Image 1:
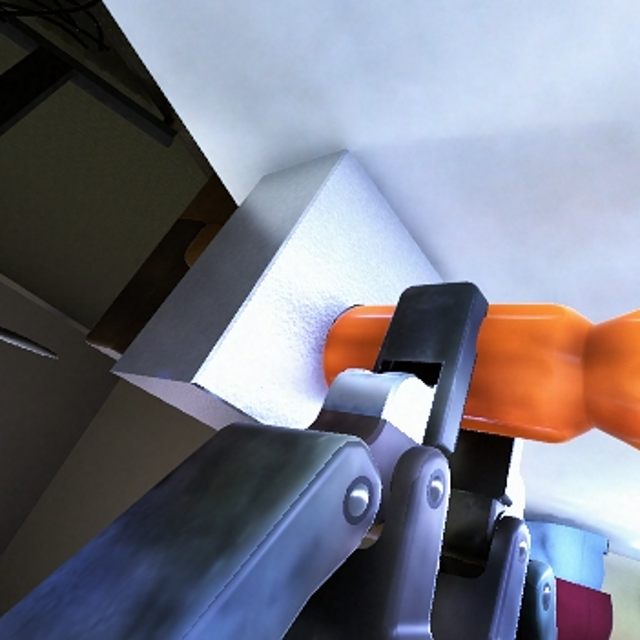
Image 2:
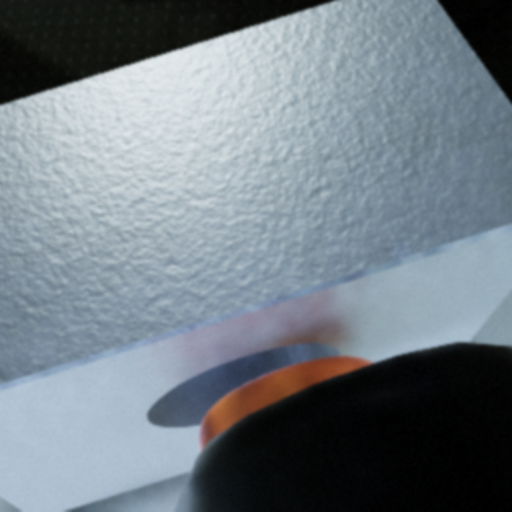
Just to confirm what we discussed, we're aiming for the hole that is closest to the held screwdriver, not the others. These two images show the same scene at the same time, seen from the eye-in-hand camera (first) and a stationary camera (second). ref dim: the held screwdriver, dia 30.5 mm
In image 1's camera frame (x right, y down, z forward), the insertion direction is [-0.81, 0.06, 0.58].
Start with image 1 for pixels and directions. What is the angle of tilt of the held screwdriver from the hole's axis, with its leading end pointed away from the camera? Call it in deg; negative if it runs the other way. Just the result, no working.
0
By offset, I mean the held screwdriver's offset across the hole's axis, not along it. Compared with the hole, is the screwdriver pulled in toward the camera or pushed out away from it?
Pulled in
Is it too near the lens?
Yes
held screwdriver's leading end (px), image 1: (353, 355)
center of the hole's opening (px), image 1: (360, 354)
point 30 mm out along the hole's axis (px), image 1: (440, 359)
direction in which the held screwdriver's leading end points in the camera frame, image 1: [-0.81, 0.05, 0.58]
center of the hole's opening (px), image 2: (243, 388)
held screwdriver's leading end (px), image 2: (283, 389)
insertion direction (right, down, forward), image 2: [-0.26, -0.82, 0.51]
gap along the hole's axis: 3.0 mm
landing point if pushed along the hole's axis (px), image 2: (276, 372)
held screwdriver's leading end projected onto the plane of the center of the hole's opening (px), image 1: (346, 355)
